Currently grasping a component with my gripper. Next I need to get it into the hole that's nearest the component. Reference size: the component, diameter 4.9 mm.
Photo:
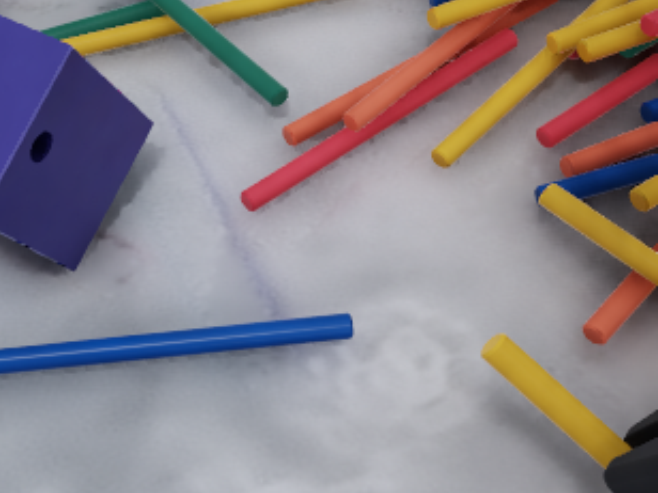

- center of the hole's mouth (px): (41,147)
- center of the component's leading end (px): (490,343)
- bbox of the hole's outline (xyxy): [30, 131, 52, 162]
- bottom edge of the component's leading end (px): (479,356)
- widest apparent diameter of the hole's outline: 34 px
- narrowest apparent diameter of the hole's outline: 18 px
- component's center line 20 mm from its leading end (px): (593,436)
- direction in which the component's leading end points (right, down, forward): [-0.74, -0.67, 0.02]
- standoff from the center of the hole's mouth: 83.3 mm
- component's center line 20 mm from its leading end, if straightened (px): (627,408)
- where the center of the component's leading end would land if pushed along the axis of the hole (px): (51,135)
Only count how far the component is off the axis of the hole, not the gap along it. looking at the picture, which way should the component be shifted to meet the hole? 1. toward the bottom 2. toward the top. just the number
1
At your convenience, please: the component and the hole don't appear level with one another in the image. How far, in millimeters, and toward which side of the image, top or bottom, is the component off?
Toward the top, 2.7 mm
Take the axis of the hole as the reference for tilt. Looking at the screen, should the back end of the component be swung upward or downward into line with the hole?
upward
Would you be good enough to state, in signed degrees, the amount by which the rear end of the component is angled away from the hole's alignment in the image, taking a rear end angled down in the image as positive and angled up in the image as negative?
+17°
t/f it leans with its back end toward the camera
false
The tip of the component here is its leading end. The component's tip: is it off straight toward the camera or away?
Toward, by 27°.
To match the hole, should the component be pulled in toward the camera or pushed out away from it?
Pulled in
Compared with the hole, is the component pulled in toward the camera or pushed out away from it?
Pushed out
